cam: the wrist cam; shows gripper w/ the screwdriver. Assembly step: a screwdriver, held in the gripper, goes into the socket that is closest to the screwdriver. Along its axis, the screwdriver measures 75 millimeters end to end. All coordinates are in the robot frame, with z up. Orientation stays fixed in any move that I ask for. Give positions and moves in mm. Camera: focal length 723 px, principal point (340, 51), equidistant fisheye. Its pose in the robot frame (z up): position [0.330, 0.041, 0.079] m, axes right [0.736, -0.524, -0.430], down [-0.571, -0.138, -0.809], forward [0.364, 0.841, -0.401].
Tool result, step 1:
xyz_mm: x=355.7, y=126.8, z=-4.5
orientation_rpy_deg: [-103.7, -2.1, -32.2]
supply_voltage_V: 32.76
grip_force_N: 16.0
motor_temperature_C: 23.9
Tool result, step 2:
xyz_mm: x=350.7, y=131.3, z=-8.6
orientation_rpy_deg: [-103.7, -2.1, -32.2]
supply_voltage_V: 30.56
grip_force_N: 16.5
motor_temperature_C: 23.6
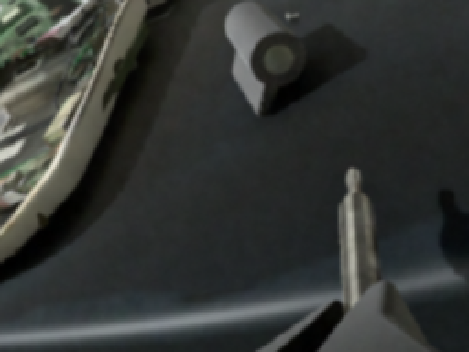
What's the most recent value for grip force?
16.5 N
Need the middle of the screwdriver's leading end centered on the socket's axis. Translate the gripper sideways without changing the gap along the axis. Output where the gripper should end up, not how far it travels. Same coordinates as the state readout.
x=354.1, y=130.4, z=-9.9
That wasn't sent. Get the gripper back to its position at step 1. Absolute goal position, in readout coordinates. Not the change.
x=355.7, y=126.8, z=-4.5
